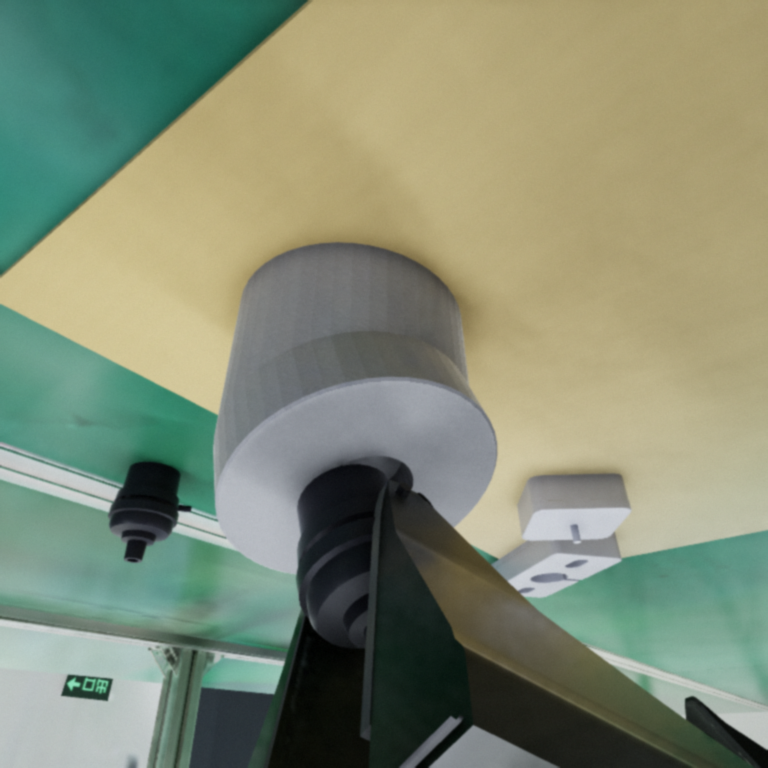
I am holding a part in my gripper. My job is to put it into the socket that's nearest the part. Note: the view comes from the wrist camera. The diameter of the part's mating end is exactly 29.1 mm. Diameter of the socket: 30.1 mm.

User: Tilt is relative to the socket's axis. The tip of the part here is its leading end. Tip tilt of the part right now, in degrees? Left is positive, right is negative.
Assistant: +2°
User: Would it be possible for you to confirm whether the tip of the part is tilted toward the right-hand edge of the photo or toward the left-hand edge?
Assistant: It is tilted toward the left-hand edge.
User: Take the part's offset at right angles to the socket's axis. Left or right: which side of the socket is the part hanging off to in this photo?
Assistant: left
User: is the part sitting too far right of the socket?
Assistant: no
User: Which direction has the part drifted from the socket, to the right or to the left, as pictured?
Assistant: It has drifted to the left.
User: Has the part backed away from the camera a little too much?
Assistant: No
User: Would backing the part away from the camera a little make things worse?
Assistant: No
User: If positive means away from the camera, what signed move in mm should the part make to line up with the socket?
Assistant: +2 mm
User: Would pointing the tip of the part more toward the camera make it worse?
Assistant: No
